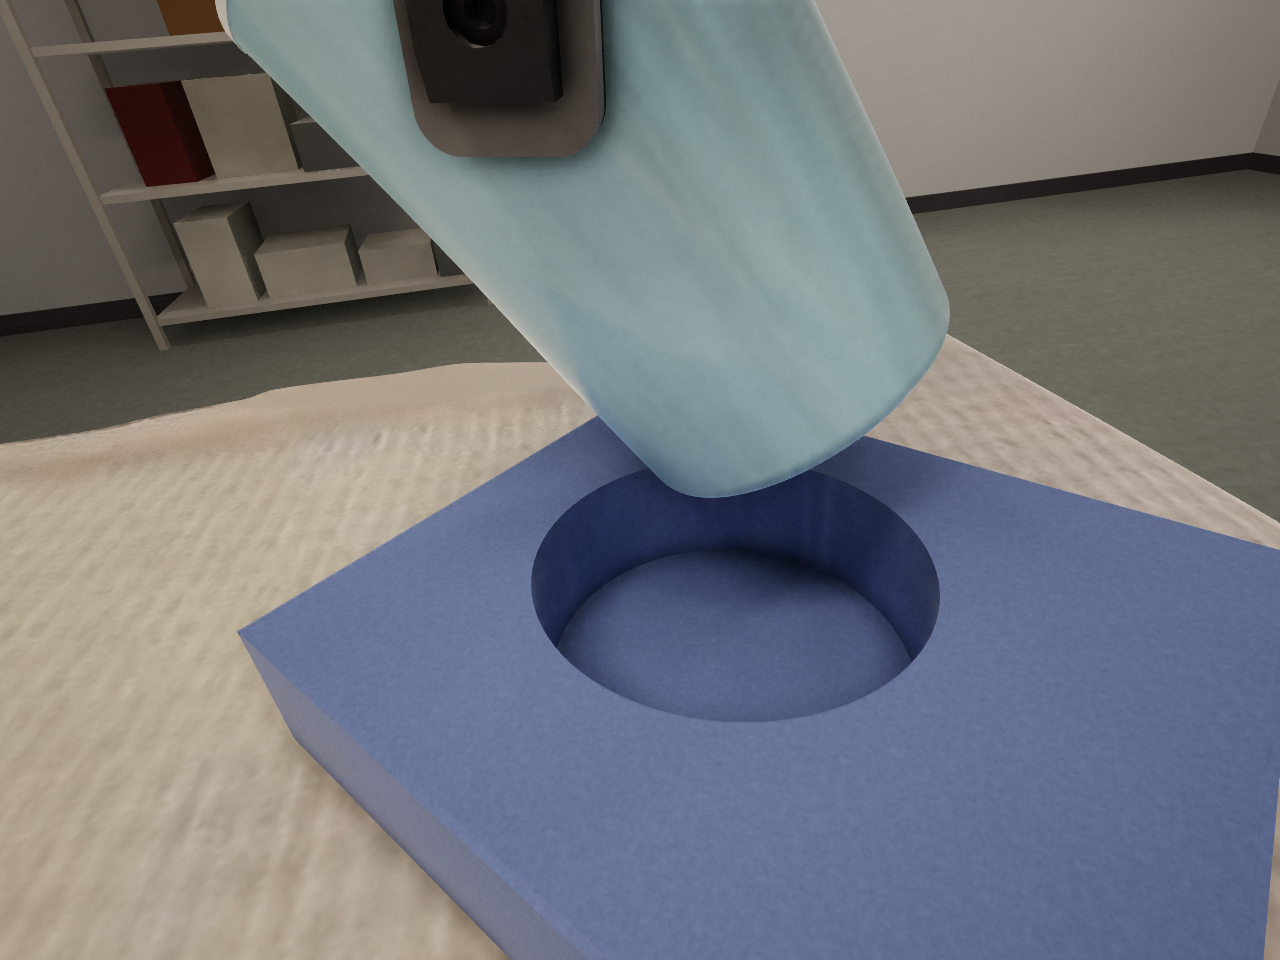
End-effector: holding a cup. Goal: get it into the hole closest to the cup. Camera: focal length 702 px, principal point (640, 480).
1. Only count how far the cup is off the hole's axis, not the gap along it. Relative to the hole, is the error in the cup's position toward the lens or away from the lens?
Away from the lens
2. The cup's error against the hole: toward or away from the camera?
Away
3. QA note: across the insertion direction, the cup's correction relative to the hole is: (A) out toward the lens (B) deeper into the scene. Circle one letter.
A
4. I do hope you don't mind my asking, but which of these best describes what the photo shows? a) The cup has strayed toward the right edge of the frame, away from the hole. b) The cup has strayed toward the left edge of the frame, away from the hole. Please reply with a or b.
a
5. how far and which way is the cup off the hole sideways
12.6 mm right
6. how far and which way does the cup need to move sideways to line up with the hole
12.6 mm left
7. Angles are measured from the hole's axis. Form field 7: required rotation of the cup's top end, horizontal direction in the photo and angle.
Right, 33°
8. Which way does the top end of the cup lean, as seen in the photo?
Left
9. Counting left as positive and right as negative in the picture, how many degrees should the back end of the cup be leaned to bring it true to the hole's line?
-33°
